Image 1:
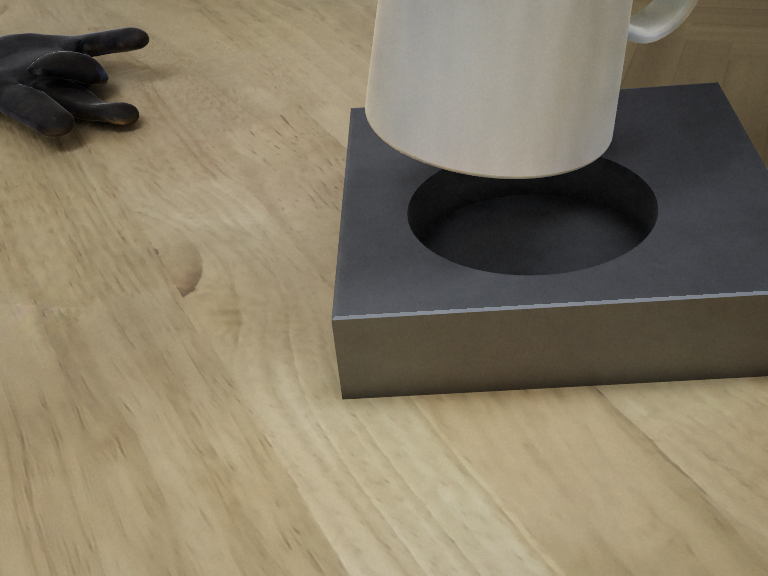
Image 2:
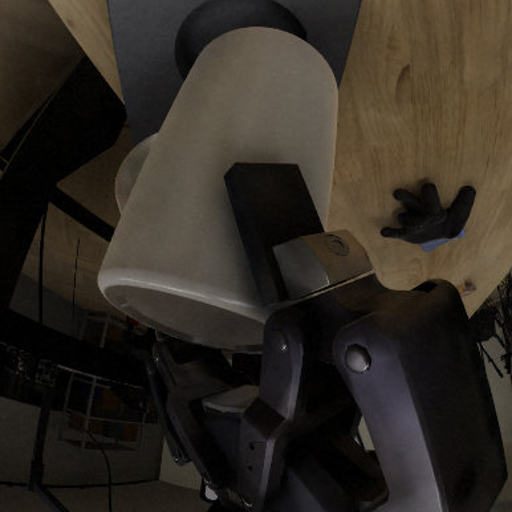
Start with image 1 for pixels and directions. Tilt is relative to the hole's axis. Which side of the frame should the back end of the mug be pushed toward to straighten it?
Left

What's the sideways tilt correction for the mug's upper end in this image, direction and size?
Left, 9°

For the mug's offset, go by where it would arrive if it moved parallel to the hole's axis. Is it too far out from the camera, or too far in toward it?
Too far out from the camera, 4 mm.

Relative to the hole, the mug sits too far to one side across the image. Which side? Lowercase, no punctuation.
left

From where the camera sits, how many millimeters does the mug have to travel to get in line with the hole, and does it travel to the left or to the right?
14 mm, to the right

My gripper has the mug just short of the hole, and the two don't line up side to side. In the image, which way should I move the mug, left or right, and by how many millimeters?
Right, 14 mm
